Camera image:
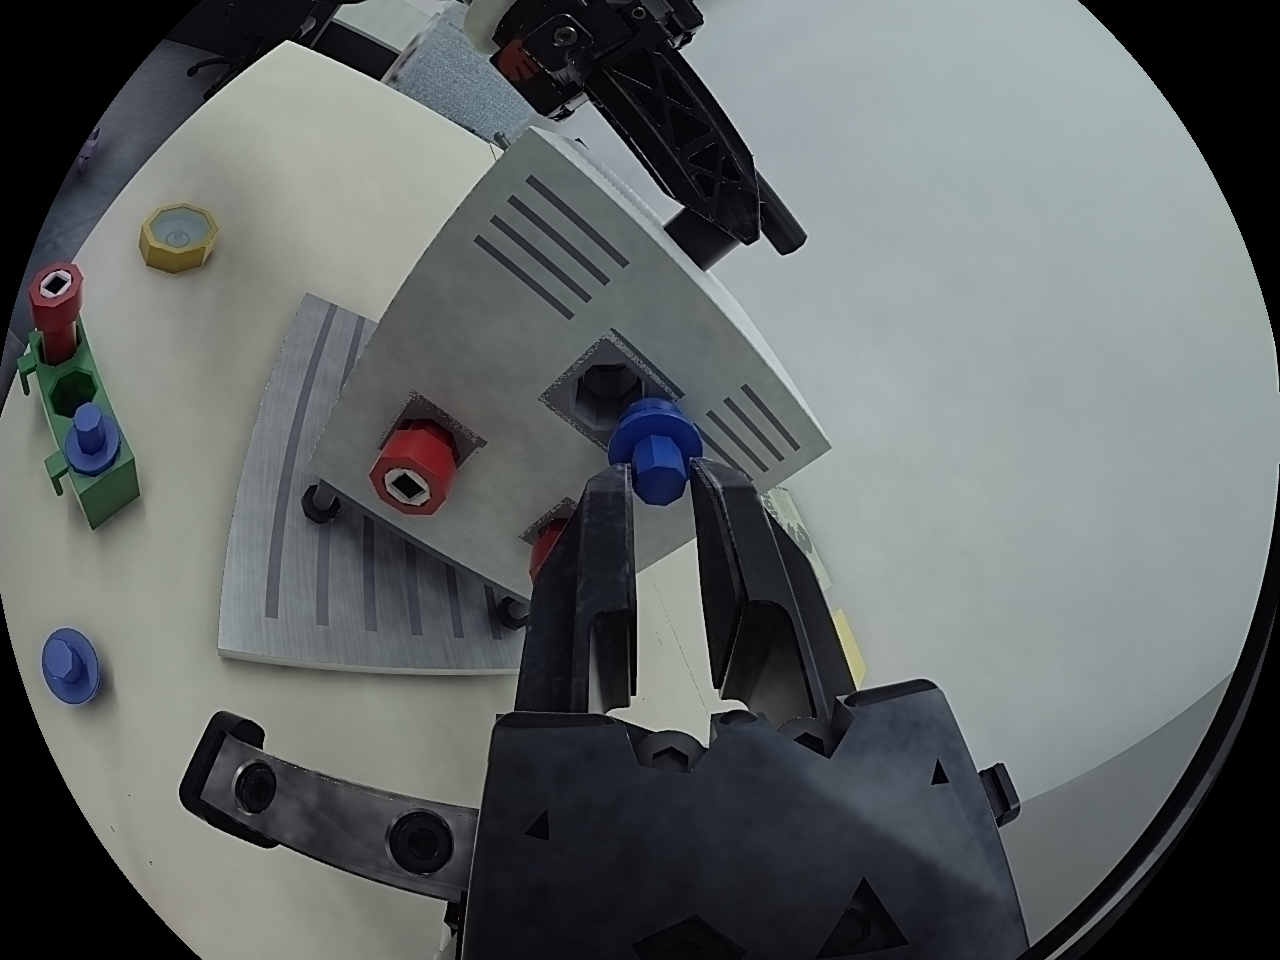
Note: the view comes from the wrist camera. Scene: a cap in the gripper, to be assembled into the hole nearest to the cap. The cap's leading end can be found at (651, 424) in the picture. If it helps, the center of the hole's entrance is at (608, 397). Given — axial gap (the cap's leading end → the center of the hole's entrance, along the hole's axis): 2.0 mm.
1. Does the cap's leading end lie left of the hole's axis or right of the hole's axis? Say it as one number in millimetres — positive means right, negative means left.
11.0
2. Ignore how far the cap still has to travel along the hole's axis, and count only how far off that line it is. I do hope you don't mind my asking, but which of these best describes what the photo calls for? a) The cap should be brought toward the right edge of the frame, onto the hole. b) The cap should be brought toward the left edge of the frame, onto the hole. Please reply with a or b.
b
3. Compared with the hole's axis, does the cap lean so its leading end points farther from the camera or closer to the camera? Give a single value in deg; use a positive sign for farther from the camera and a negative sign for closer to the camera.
6
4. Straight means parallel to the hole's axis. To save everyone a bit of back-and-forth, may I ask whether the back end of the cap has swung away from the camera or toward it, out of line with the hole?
Toward
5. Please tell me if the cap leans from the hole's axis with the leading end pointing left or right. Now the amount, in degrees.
Left, 1°
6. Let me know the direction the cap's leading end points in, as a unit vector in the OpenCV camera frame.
[-0.05, -0.58, 0.81]
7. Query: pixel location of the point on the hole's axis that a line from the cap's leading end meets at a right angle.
(608, 401)
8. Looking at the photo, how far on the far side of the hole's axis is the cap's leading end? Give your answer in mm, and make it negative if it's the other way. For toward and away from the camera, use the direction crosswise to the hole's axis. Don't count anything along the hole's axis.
8.0
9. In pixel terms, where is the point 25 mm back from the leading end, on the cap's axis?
(659, 478)
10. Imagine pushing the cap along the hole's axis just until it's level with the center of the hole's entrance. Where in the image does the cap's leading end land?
(650, 420)
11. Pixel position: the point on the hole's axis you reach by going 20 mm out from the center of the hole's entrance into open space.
(607, 442)
